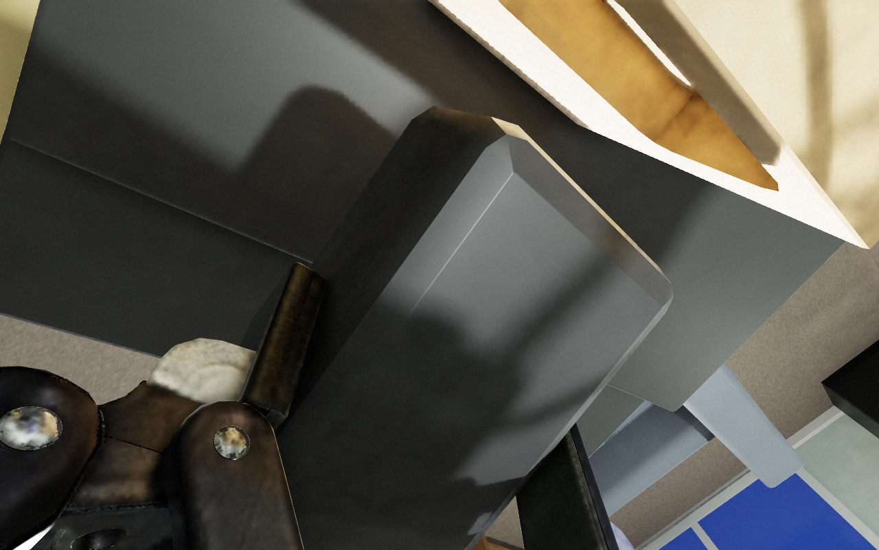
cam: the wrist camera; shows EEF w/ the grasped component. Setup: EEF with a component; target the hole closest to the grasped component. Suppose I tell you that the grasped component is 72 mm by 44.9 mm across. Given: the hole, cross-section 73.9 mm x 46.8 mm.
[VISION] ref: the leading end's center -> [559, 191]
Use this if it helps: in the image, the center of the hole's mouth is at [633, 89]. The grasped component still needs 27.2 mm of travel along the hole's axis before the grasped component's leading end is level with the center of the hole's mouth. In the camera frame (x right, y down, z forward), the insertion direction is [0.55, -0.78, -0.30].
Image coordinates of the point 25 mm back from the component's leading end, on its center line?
[498, 273]
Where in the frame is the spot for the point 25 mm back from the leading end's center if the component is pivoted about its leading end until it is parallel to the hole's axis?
[500, 271]
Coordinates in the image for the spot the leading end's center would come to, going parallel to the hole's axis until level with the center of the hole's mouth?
[635, 90]
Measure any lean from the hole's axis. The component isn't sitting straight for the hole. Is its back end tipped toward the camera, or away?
Toward
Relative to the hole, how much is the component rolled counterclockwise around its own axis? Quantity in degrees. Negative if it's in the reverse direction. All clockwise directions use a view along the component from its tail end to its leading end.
0
